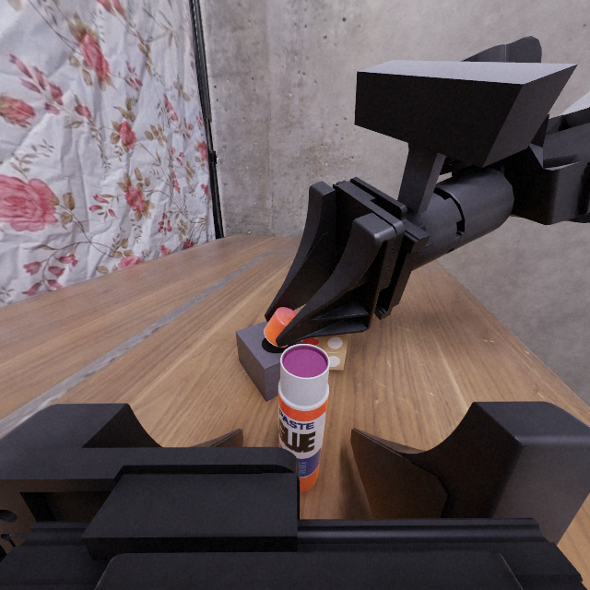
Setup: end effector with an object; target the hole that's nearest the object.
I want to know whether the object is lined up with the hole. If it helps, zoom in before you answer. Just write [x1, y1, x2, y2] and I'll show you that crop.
[230, 270, 330, 370]
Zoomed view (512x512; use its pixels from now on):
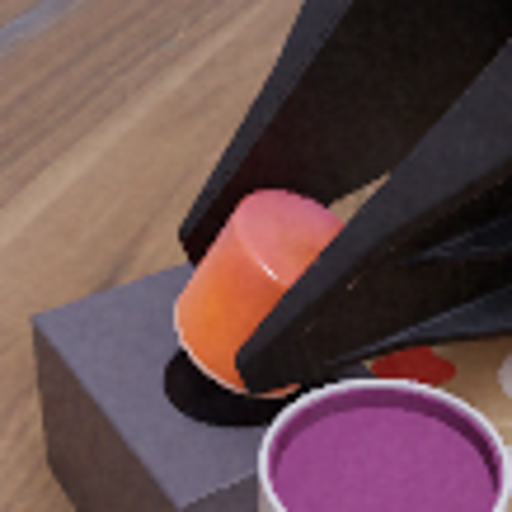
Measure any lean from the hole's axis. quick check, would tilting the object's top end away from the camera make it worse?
no
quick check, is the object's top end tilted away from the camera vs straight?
no
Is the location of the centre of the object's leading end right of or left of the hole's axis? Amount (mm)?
0 mm
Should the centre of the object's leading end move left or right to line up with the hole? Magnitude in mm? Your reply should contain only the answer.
0 mm
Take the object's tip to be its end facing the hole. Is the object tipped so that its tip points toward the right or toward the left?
Its tip points toward the left.
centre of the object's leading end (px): (242,336)
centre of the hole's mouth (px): (240,375)
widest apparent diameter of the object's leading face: 148 px
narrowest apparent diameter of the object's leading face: 97 px
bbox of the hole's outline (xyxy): [163, 329, 317, 428]
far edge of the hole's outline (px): (239,328)
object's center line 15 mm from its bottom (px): (279,282)
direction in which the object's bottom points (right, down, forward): [-0.49, 0.73, 0.48]
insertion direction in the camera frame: [-0.02, 0.90, 0.44]
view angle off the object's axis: 50°
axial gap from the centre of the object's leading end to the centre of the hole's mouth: 8 mm
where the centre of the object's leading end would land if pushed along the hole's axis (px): (243,372)
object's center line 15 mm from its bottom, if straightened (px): (241,267)
